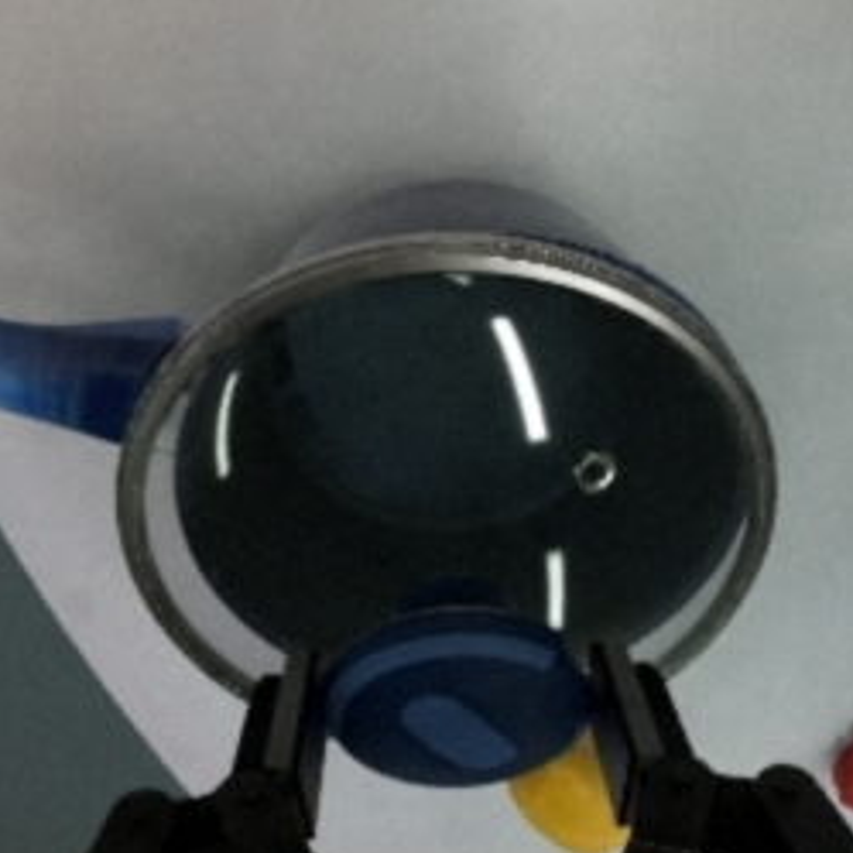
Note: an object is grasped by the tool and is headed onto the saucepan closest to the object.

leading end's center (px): (448, 553)
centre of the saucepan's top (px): (473, 519)
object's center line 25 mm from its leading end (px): (453, 625)
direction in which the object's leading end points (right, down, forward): [-0.08, -0.50, 0.86]
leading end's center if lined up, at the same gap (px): (481, 574)
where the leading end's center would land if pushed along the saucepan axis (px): (443, 498)
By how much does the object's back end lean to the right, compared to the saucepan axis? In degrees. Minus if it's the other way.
-1
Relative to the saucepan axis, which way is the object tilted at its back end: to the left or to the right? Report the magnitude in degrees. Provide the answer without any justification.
1 degree left
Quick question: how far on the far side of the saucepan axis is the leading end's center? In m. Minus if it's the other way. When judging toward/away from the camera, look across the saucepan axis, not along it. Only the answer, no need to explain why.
-0.0092
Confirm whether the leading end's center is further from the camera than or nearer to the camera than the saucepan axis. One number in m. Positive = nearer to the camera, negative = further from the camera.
+0.0092
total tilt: 1 degree
